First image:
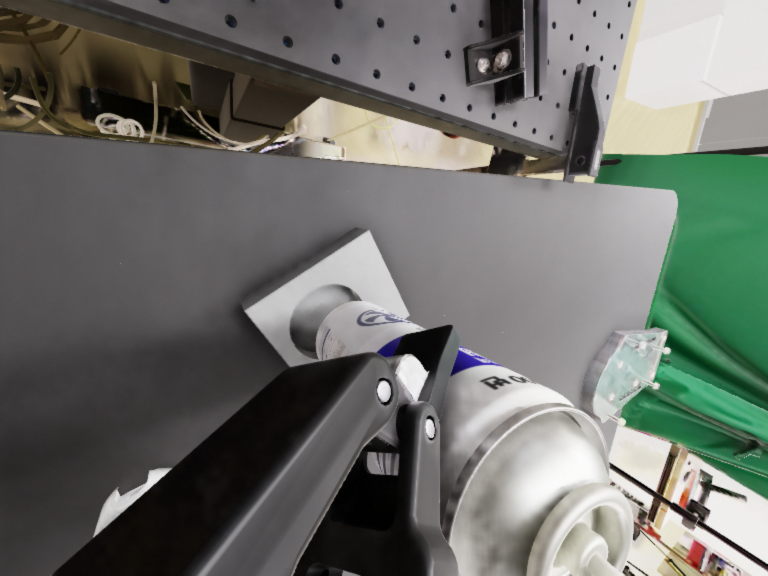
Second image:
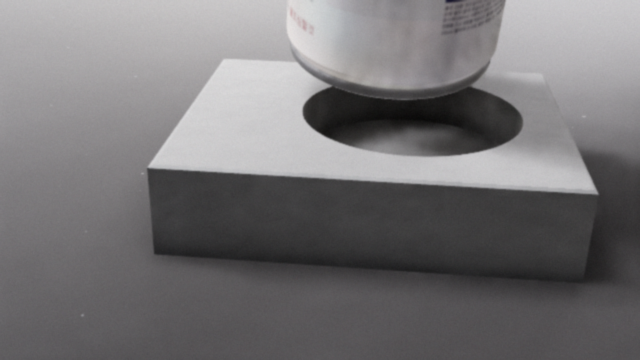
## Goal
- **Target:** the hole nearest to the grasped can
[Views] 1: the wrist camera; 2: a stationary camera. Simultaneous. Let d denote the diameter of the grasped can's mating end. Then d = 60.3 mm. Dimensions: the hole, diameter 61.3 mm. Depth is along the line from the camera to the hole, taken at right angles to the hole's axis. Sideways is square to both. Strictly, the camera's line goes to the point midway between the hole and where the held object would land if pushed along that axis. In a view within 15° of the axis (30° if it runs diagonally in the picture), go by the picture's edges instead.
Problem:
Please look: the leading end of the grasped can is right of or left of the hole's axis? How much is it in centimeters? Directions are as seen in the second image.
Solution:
Left, 0.74 cm
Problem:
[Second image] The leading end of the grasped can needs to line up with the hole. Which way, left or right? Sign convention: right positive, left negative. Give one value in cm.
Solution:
0.74
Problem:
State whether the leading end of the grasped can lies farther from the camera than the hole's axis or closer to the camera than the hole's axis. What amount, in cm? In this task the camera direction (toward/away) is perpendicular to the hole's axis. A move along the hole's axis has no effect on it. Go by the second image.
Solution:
Farther, 1.61 cm
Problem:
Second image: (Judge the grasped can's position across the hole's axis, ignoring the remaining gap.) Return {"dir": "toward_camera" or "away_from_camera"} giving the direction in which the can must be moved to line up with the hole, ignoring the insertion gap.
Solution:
{"dir": "toward_camera"}
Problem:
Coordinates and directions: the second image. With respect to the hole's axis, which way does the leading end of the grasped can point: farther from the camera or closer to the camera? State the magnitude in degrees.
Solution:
Farther, 11 degrees
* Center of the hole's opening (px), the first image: x=329, y=322
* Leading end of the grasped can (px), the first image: x=354, y=338
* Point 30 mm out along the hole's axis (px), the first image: x=345, y=337
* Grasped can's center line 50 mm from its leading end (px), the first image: x=377, y=360
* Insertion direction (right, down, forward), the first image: [-0.50, -0.25, 0.83]
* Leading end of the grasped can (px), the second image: x=389, y=48
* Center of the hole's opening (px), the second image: x=411, y=112
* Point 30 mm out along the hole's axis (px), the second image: x=418, y=6
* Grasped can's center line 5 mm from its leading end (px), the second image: x=391, y=32
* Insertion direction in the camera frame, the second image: [-0.02, 0.90, 0.43]
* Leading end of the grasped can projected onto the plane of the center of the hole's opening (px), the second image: x=387, y=92
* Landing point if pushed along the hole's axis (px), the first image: x=347, y=332
